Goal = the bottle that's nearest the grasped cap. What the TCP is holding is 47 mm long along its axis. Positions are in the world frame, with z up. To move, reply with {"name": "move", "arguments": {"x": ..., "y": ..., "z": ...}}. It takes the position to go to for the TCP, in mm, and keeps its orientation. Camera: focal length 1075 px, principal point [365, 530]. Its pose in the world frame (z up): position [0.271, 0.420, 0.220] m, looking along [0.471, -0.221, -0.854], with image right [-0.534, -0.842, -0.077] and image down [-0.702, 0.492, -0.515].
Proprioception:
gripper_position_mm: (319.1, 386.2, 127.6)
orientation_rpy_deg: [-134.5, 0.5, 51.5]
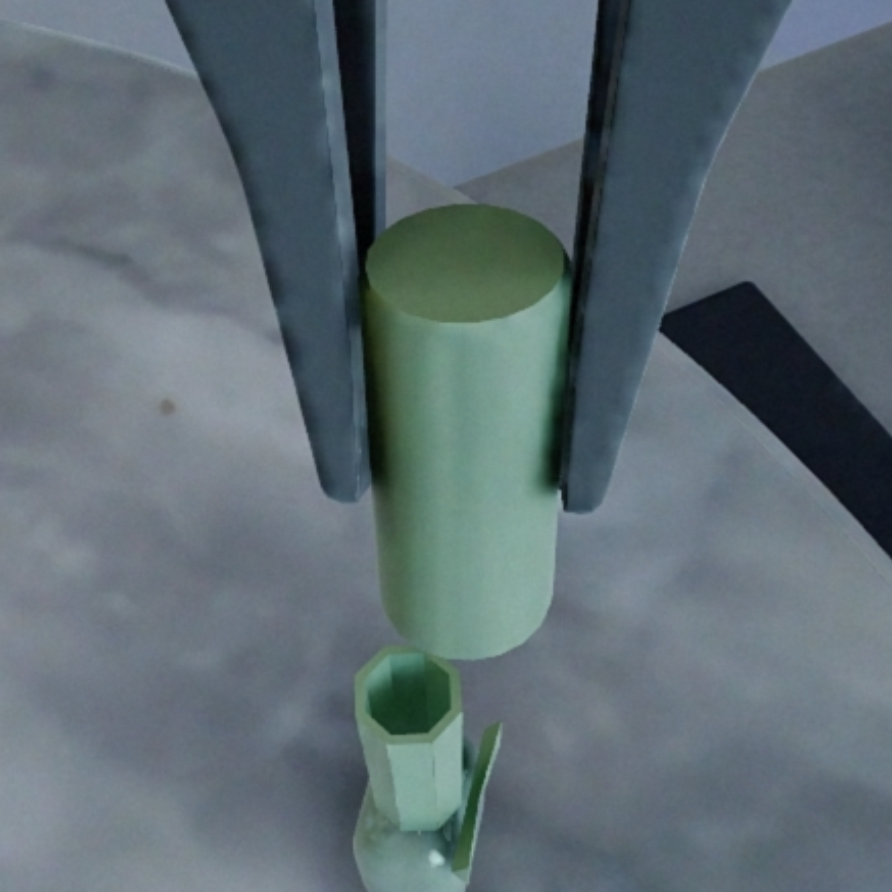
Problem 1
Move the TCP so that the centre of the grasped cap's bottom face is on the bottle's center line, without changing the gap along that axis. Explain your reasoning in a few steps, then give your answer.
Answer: Now at (319.1, 386.2, 127.6)
Move by (2.7, 7.8, 0.0)
x: 319.1 + 2.7 = 321.8
y: 386.2 + 7.8 = 394.0
z: 127.6 + 0.0 = 127.6
So: {"name": "move", "arguments": {"x": 321.8, "y": 394.0, "z": 127.6}}

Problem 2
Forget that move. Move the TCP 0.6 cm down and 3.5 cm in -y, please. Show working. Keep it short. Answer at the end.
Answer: Now at (319.1, 386.2, 127.6)
Move by (0.0, -35.0, -6.0)
x: 319.1 + 0.0 = 319.1
y: 386.2 - 35.0 = 351.2
z: 127.6 - 6.0 = 121.6
So: {"name": "move", "arguments": {"x": 319.1, "y": 351.2, "z": 121.6}}

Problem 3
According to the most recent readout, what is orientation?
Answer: [-134.5, 0.5, 51.5]
